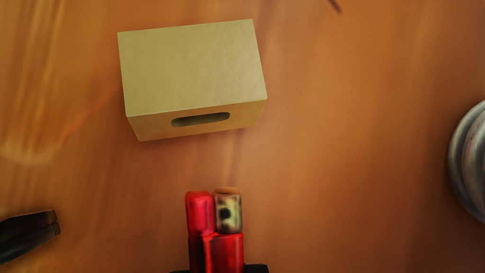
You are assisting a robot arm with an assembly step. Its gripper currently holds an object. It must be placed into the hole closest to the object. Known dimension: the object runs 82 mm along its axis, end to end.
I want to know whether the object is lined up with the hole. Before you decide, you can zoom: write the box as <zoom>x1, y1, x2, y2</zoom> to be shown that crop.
<zoom>90, 20, 340, 270</zoom>
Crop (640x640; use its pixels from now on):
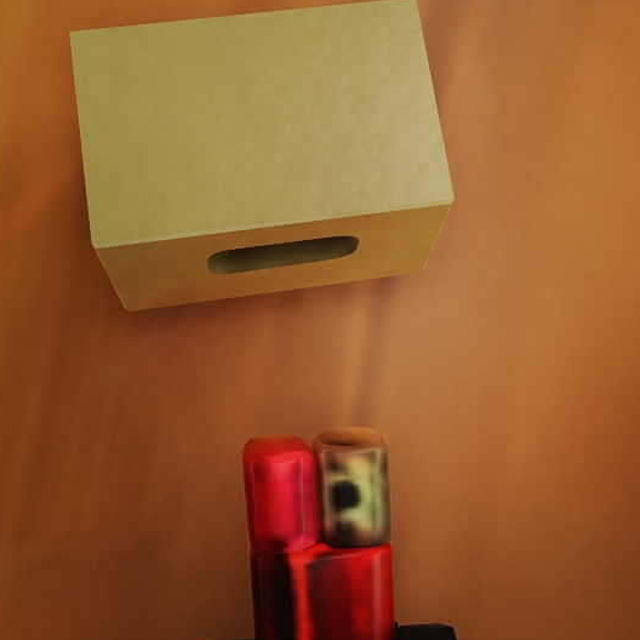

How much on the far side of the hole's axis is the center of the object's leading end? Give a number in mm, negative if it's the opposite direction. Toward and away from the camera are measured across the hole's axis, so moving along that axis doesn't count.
-0.1

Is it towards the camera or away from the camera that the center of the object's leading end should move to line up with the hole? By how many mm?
away, 0.1 mm

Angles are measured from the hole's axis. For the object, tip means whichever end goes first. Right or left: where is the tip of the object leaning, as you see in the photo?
right

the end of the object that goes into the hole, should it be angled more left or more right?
left

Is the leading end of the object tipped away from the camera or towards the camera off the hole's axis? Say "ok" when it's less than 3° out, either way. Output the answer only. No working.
towards

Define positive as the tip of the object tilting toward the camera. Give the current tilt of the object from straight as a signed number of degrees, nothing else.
26
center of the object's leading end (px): (314, 436)
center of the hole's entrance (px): (283, 255)
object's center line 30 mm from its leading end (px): (324, 628)
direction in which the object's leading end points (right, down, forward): [-0.03, -0.98, -0.19]
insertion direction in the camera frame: [-0.17, -0.96, 0.24]
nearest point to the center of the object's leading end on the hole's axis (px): (310, 437)
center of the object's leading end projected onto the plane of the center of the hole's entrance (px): (287, 254)
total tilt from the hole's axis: 26°
